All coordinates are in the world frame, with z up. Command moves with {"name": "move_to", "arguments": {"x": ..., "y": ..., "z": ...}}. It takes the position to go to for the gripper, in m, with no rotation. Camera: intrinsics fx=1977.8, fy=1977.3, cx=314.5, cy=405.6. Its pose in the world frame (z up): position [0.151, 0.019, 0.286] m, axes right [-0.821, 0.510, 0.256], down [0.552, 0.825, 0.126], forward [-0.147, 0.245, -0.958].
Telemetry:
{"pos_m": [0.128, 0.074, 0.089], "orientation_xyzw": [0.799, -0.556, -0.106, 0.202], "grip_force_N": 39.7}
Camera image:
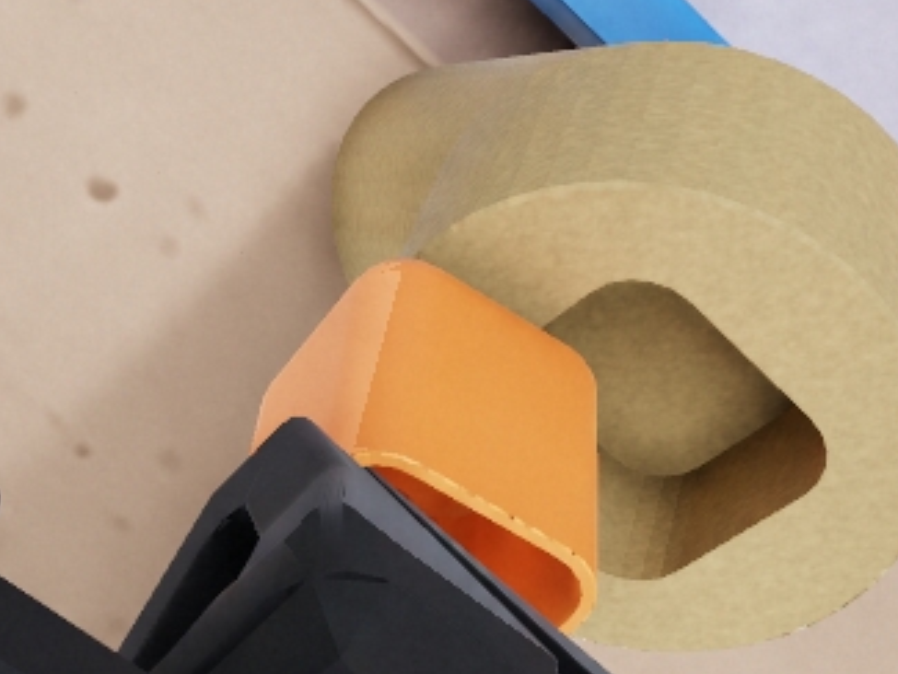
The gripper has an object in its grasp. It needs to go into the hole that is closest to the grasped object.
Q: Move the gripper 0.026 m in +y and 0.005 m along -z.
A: {"name": "move_to", "arguments": {"x": 0.128, "y": 0.100, "z": 0.084}}
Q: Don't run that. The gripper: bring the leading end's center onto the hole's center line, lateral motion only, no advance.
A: {"name": "move_to", "arguments": {"x": 0.114, "y": 0.091, "z": 0.098}}
